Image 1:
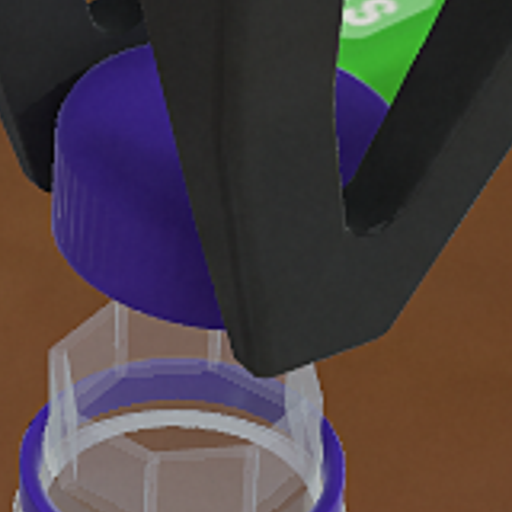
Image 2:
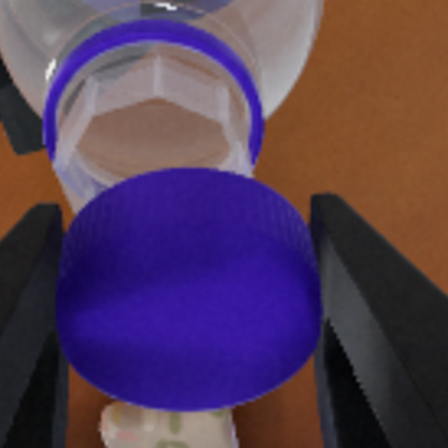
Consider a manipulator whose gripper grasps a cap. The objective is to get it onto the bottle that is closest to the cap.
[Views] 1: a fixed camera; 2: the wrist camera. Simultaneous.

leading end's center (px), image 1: (221, 233)
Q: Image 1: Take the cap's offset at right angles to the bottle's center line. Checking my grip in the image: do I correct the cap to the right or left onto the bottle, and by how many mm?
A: Left, 2.4 mm
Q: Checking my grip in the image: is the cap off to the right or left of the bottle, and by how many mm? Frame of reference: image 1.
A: Right, 2.4 mm
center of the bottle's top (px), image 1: (185, 373)
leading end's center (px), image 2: (187, 264)
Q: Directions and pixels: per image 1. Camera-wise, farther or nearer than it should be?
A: Farther
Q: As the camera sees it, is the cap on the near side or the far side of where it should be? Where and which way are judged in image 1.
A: the far side
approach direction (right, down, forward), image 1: [-0.01, 0.73, 0.69]
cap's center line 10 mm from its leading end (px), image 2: (189, 326)
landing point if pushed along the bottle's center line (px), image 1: (215, 327)
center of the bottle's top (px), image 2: (153, 174)
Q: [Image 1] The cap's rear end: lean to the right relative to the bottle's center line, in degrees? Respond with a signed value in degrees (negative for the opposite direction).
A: 4
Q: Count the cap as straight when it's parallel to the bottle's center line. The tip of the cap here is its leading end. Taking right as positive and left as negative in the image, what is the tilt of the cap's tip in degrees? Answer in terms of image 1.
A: -4°
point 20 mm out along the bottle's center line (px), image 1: (195, 185)
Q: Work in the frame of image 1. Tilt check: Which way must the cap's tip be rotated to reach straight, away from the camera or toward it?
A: The tip must be rotated 3° away from the camera.
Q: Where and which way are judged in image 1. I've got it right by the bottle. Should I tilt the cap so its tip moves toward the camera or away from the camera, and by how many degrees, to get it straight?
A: Tip away from the camera, 3°
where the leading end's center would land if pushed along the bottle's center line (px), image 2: (185, 212)
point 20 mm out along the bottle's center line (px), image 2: (151, 279)
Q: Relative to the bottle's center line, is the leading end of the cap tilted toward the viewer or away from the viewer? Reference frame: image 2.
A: toward
